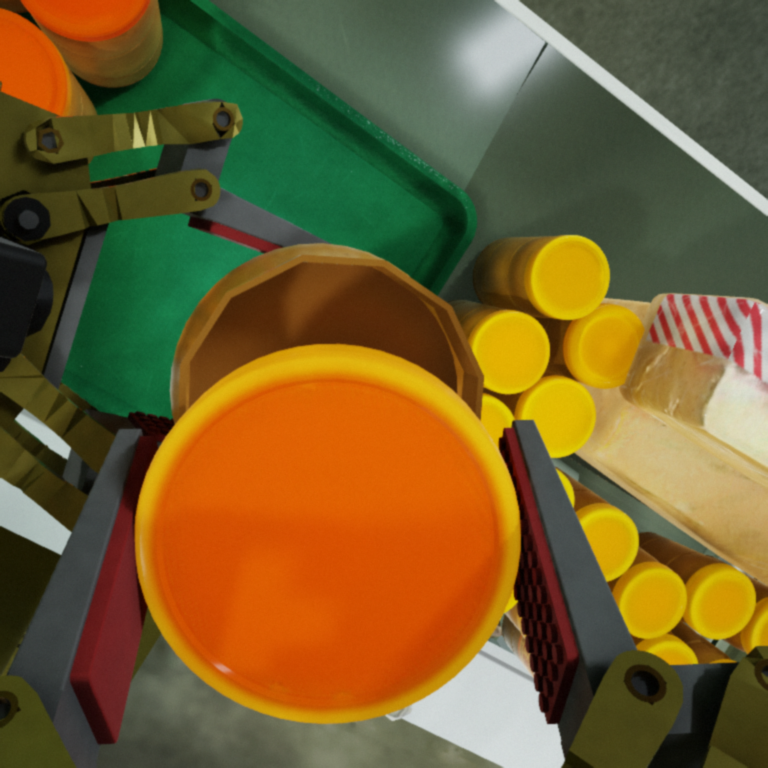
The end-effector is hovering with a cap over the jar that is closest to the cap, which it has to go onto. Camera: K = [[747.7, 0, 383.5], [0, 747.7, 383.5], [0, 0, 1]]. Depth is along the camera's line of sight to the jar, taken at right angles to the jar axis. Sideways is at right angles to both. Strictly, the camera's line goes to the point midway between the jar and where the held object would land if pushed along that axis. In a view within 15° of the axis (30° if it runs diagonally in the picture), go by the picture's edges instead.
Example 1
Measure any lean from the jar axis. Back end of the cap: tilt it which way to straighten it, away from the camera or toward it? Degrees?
Away from the camera, 5°
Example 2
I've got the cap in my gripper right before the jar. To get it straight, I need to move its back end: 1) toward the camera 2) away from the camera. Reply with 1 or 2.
2
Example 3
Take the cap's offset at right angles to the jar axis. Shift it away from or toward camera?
Toward
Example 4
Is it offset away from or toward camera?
Away
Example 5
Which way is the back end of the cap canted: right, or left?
It's canted left.
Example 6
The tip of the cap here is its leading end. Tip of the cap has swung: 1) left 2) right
2
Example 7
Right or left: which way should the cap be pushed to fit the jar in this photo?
It should be pushed to the right.
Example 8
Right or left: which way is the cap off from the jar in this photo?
It's off to the left.
